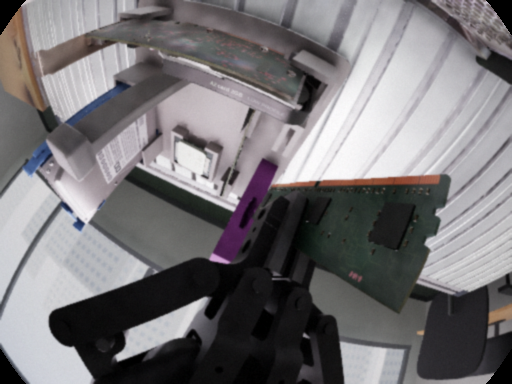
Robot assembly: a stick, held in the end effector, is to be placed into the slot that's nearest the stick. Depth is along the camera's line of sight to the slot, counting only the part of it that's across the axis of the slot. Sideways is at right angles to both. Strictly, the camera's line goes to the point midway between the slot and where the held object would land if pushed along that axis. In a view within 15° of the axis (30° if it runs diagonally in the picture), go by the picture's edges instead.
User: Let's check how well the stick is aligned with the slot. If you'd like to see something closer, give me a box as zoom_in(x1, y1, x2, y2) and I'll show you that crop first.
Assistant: zoom_in(160, 60, 380, 280)
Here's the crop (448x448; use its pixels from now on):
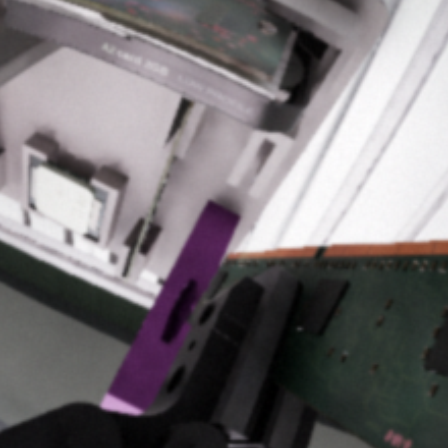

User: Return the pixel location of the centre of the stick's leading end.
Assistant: (208, 288)

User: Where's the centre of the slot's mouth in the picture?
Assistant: (181, 309)

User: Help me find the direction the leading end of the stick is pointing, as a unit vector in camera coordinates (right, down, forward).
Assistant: [-0.22, -0.01, 0.98]

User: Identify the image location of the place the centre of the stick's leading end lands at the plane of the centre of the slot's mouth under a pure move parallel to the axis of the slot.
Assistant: (187, 318)

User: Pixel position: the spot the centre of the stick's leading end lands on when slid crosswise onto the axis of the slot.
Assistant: (201, 278)

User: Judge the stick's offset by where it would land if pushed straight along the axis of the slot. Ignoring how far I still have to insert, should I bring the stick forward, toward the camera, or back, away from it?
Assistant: I should bring it back.

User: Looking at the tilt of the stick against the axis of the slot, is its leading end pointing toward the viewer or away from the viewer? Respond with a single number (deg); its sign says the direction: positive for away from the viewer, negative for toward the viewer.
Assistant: 31

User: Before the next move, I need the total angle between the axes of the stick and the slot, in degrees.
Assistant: 33°

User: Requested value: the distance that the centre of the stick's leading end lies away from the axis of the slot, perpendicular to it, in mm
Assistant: 4.7 mm
